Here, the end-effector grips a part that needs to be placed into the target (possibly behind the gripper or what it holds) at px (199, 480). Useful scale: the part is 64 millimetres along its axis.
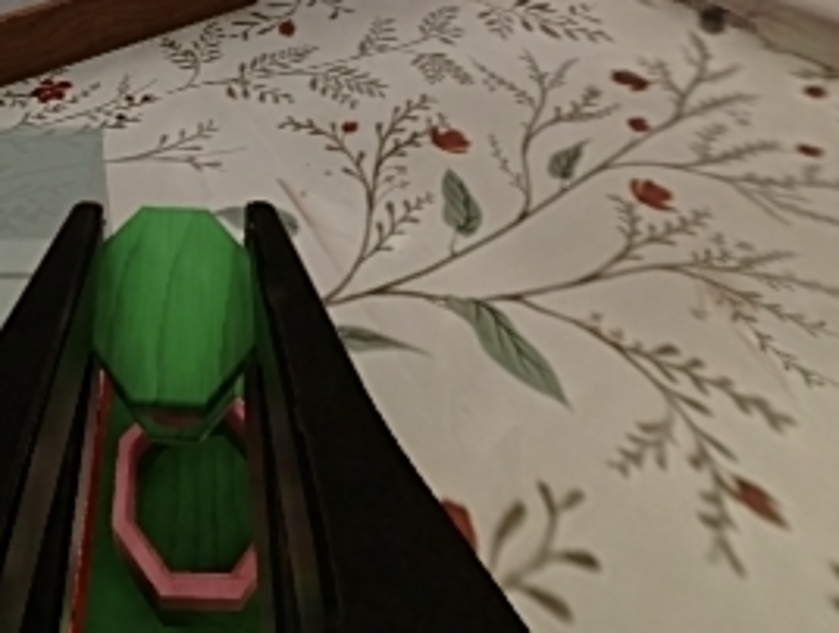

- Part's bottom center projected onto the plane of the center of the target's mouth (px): [179, 415]
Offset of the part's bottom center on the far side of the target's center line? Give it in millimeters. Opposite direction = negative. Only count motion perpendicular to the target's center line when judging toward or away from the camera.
+11
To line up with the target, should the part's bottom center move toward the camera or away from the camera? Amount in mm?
Toward, 11 mm
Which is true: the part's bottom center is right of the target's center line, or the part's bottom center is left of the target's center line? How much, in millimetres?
Left, 3 mm
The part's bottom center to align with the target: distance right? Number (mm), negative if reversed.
+3
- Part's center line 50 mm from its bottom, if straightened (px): [164, 178]
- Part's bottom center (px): [176, 370]
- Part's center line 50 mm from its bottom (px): [173, 319]
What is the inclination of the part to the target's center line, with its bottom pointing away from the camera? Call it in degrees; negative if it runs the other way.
+25
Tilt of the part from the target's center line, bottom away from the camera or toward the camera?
Away
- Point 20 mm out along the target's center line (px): [195, 414]
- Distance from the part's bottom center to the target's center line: 12 mm
